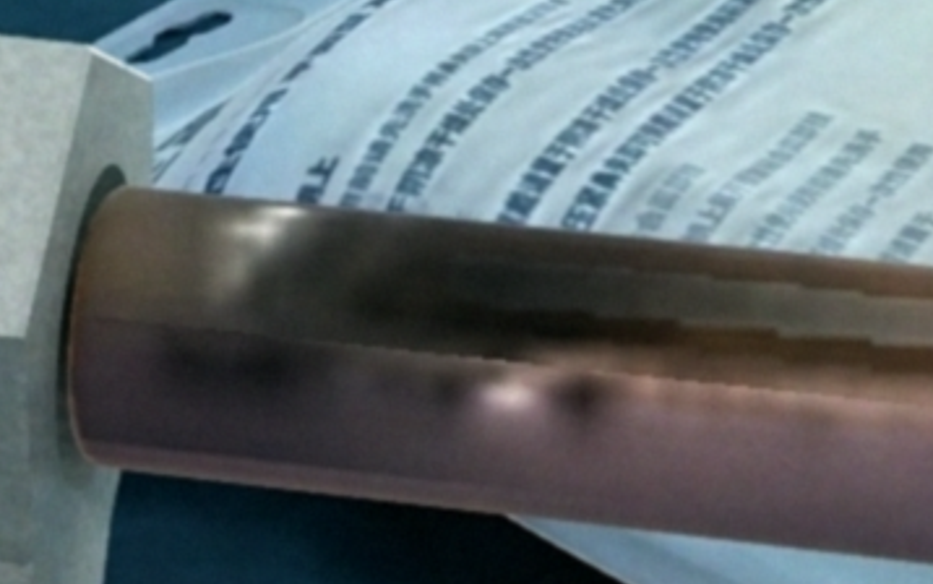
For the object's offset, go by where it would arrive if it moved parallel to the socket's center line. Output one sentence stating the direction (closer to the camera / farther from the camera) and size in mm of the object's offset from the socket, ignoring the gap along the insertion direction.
The object is 2 mm closer to the camera.

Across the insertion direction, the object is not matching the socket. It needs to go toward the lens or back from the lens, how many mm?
Back from the lens, 2 mm.
